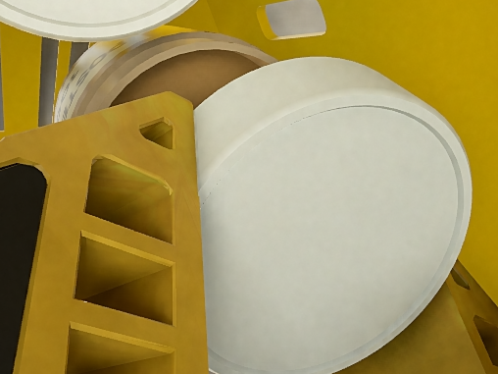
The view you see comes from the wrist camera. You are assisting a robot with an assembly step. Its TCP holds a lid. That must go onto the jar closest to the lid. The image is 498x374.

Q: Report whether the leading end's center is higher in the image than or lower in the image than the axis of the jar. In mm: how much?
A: 3.5 mm lower

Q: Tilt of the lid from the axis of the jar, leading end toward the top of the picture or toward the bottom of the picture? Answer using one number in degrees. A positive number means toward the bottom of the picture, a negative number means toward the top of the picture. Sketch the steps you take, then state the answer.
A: Leading end at [294, 205]
10 mm back along its center line: [319, 235]
If it were straight, that would be at [318, 222]
The difference has a component of 13.7 px toward the bottom of the picture
At about 5.85 px/mm, that's 13.7 / 5.85 = 2.3 mm
Its rear end leans asin(2.3 / 10) = 13° that way, so its leading end points toward the top of the picture
Answer: -13

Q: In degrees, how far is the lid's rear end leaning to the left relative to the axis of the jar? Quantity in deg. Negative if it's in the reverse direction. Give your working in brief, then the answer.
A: Leading end at [294, 205]
10 mm back along its center line: [319, 235]
If it were straight, that would be at [318, 222]
The difference has a component of 2.0 px to the right
At about 5.66 px/mm, that's 2.0 / 5.66 = 0.4 mm
Its rear end leans asin(0.4 / 10) = 2° that way, so its leading end points to the left
Answer: -2

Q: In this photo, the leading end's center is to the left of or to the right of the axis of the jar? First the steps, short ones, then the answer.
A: Leading end at [294, 205], jar at [214, 171]
Gap along the axis ≈ 14.7 mm
Pushed straight on, it lands at [265, 184]
Its miss has a component of 50.7 px to the right
Scale that way ≈ 5.01 px/mm
Offset = 50.7 / 5.01 = 10.1 mm
Answer: Right

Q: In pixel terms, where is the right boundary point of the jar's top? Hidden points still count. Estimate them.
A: [331, 159]

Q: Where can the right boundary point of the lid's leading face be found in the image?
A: [422, 185]

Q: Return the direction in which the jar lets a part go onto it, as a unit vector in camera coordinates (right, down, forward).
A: [-0.40, -0.21, 0.89]

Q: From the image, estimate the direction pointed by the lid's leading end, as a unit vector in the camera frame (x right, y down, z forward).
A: [-0.42, -0.43, 0.80]

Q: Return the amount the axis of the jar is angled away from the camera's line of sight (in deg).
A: 21

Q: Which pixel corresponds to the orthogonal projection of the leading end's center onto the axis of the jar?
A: [238, 192]

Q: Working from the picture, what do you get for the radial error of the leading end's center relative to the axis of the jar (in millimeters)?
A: 10.7
